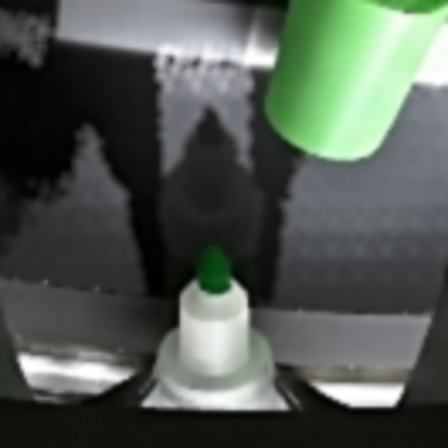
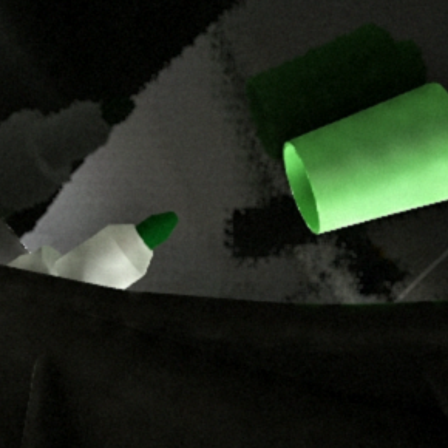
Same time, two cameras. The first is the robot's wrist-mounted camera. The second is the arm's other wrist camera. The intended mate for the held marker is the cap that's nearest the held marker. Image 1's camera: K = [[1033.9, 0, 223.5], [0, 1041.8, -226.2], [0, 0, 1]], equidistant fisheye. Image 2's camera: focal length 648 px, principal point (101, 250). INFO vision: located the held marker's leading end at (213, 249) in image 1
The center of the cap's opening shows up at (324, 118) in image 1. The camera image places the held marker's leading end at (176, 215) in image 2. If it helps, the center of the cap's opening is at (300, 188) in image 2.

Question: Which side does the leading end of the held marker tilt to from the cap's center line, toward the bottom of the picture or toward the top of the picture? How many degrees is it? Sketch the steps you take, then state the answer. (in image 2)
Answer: Leading end at (176, 215)
10 mm back along its center line: (121, 253)
If it were straight, that would be at (112, 237)
The difference has a component of 18.6 px toward the bottom of the picture
At about 6.68 px/mm, that's 18.6 / 6.68 = 2.8 mm
Its tail end leans asin(2.8 / 10) = 16° that way, so its leading end points toward the top of the picture
=> up, 16°

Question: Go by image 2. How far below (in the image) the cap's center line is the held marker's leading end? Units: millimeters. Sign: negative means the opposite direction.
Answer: -2.2

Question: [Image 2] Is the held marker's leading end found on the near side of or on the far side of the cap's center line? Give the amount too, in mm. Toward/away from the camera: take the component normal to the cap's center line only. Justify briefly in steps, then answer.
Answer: Image 2: leading end at (176, 215), cap at (300, 188)
Image 1: leading end at (213, 249), cap at (324, 118)
Let g be the gap along the axis, d the offset away from image 2's camera, and s the offset downward in image 2
s ≈ -2.2 mm
In image 2 it looks 17.8 mm out along the axis: 0.98 g + 0.21 d = 17.8
In image 1 it looks 21.5 mm out along the axis: 0.82 g - 0.51 d + 0.27 s = 21.5
Solving: g = 20.4 mm, d = -10.5 mm
=> near side, 10.5 mm

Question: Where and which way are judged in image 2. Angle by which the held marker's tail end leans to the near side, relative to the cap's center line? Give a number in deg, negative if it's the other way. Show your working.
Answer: If it were straight, the held marker would be seen about 89° from end-on
It's seen about 93° from end-on
Its tail end leans 93 - 89 = 4° to the far side, so its leading end points to the near side
=> -4
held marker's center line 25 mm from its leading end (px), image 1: (214, 381)
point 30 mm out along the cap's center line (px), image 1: (259, 275)
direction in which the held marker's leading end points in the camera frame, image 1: [0.00, -0.98, -0.20]
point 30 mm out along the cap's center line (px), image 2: (124, 248)
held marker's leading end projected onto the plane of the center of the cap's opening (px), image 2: (311, 169)
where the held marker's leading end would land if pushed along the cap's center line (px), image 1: (255, 134)

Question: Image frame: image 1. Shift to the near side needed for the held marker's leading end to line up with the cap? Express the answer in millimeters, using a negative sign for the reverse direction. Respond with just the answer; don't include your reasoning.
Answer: -8.1
